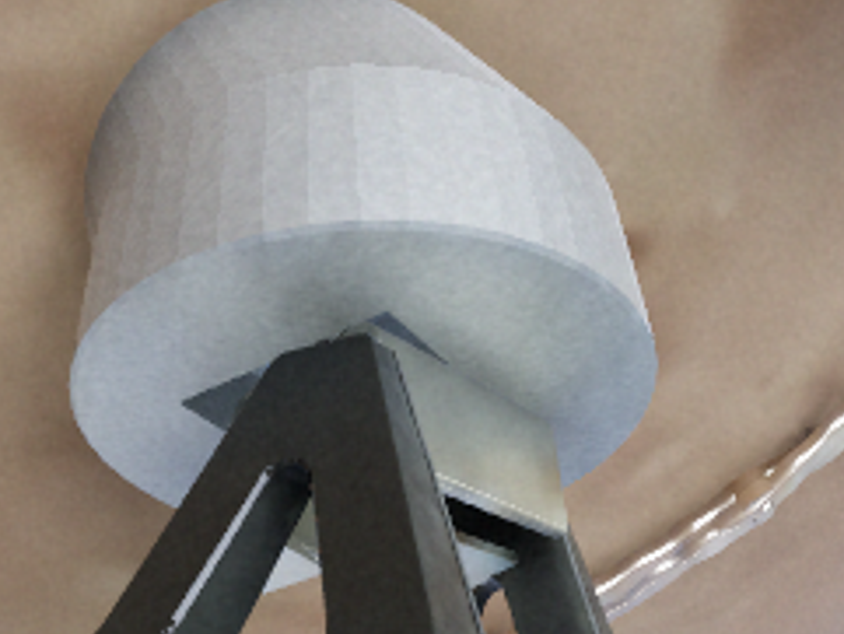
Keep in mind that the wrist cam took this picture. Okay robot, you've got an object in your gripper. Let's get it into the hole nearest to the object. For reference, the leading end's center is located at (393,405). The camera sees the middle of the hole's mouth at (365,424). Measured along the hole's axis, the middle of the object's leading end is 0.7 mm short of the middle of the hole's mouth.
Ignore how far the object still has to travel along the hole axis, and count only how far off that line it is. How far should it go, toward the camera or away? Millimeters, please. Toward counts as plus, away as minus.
-6 mm
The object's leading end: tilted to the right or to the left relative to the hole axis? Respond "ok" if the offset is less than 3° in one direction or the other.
ok
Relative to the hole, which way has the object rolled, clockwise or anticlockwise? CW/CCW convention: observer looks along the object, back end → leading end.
anticlockwise
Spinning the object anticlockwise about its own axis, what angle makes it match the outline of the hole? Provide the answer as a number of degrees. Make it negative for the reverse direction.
-10.8
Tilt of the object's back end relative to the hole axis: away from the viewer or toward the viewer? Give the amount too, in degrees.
0.8° away
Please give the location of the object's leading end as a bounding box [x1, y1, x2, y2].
[233, 312, 545, 475]
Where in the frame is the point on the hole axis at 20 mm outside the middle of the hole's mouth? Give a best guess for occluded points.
(370,566)
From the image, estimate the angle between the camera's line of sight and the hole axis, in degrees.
59.4
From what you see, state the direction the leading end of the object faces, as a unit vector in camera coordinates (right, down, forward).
[0.02, -0.76, 0.65]
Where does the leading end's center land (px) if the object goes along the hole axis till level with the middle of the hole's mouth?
(393,401)
